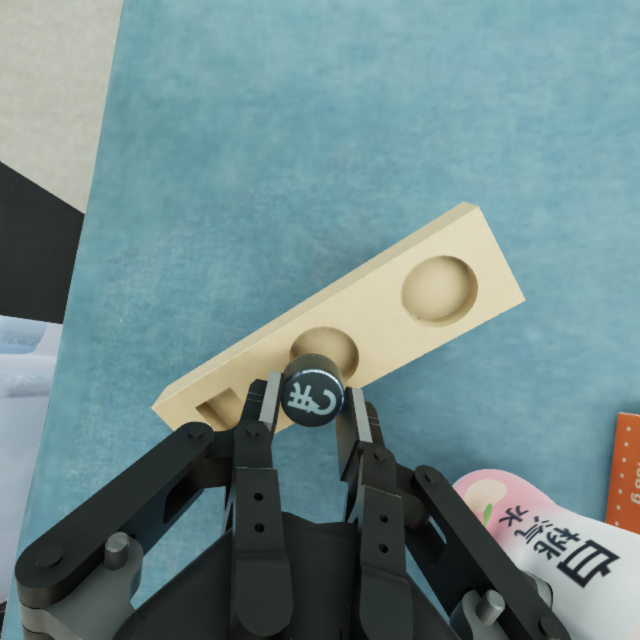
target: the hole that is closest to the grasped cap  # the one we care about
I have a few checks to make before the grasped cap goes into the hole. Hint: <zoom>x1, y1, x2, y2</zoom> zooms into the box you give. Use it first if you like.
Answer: <zoom>250, 270, 410, 430</zoom>
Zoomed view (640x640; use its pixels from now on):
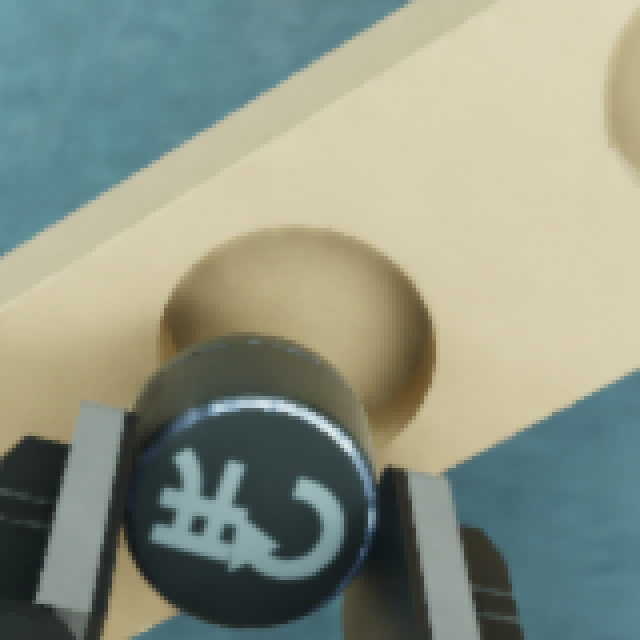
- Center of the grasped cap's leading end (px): (246, 449)
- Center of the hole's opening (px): (296, 353)
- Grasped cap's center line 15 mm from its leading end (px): (250, 502)
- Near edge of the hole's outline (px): (308, 226)
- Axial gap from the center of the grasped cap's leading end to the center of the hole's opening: 14.2 mm
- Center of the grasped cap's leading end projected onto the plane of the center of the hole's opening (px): (253, 391)
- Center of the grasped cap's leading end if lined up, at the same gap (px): (292, 409)
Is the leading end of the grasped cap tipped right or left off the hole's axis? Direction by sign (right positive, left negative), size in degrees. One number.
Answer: -5
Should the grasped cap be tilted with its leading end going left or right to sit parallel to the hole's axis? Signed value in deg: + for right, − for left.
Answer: 5
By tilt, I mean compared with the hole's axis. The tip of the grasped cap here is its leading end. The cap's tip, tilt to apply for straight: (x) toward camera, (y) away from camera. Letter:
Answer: x
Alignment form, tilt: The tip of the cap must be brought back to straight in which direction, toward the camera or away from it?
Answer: The tip must be brought back 9° toward the camera.
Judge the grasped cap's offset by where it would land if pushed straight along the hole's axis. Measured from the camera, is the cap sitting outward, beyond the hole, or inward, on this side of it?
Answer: Outward
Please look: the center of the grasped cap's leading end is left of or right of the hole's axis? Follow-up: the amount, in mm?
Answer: Left, 5.2 mm
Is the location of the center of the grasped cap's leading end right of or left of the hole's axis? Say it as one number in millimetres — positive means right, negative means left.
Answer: -5.2
